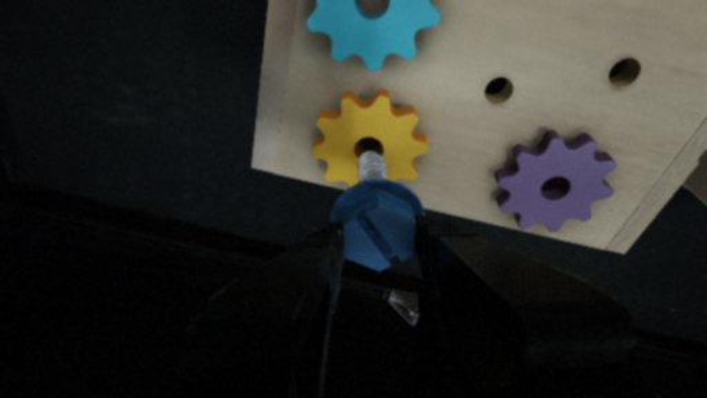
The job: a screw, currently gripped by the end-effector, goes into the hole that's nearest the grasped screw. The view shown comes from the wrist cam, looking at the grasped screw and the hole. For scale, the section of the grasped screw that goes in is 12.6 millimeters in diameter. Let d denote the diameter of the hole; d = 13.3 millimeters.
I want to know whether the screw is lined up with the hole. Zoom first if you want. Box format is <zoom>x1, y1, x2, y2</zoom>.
<zoom>300, 110, 440, 250</zoom>
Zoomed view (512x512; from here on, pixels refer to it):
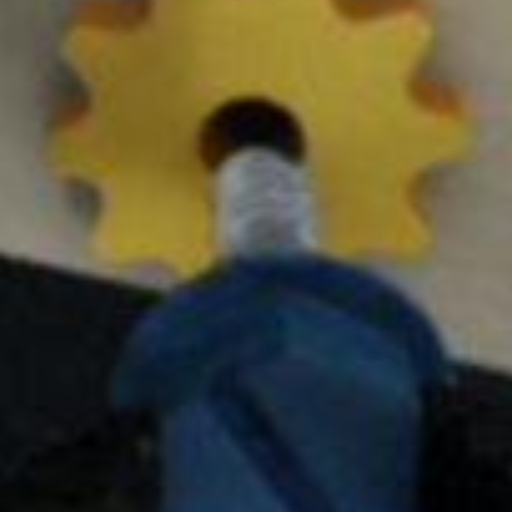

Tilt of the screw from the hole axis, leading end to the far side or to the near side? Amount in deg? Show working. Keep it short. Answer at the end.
If it were straight, the screw would be seen about 29° from end-on
It's seen about 27° from end-on
Its tail end leans 29 - 27 = 2° to the near side, so its leading end points to the far side
Answer: 2 degrees to the far side

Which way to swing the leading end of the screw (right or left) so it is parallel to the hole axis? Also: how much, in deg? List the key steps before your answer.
Leading end at (253, 187)
50 mm back along its center line: (277, 422)
If it were straight, that would be at (234, 438)
The difference has a component of 41.4 px right
At about 10.19 px/mm, that's 41.4 / 10.19 = 4.1 mm
Its tail end leans asin(4.1 / 50) = 5° that way, so its leading end points left
Answer: 5 degrees right

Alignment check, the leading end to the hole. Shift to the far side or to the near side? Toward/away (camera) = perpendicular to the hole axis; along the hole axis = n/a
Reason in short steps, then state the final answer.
Leading end at (253, 187), hole at (251, 146)
Gap along the axis ≈ 3.6 mm
Pushed straight in, it lands at (255, 173)
Its miss has a component of 26.2 px to the far side
Scale that way ≈ 7.04 px/mm
Offset = 26.2 / 7.04 = 3.7 mm
Answer: near side

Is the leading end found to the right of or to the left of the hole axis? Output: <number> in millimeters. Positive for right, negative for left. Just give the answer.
+0.7

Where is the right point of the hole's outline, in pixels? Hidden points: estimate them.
(304, 150)

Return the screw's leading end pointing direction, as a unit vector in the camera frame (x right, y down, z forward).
[-0.01, -0.53, 0.85]
